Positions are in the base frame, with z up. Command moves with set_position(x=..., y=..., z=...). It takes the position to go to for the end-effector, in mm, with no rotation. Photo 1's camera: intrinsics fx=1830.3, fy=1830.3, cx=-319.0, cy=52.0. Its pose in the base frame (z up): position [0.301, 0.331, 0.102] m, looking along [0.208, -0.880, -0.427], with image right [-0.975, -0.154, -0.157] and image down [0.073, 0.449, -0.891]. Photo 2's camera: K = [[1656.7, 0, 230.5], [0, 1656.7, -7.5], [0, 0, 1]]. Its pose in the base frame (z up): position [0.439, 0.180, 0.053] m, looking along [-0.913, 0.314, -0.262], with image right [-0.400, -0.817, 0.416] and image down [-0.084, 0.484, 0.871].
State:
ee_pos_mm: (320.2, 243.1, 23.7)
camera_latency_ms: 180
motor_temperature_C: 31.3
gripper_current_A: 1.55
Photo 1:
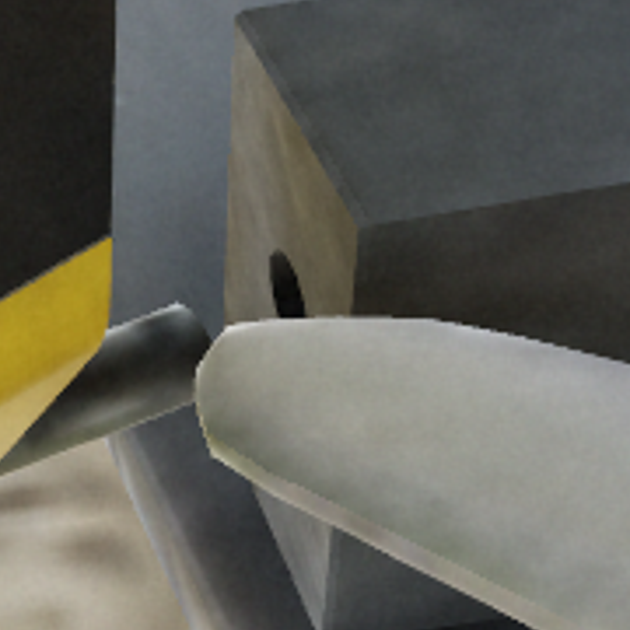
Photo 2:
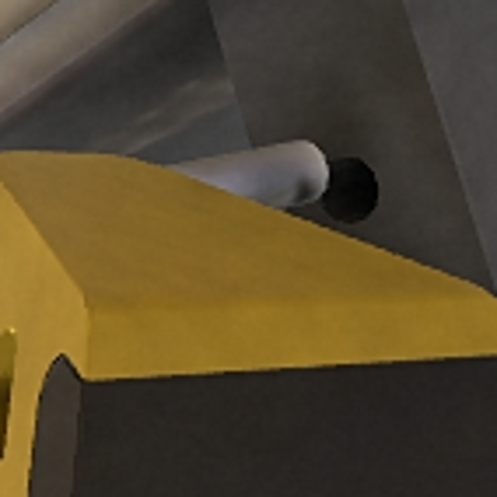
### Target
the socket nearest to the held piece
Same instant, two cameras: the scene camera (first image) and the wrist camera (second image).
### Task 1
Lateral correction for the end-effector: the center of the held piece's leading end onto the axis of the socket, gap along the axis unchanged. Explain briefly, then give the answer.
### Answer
Now at (320.2, 243.1, 23.7)
Move by (0.0, 0.2, 2.6)
x: 320.2 + 0.0 = 320.2
y: 243.1 + 0.2 = 243.3
z: 23.7 + 2.6 = 26.3
Final answer: set_position(x=320.2, y=243.3, z=26.3)
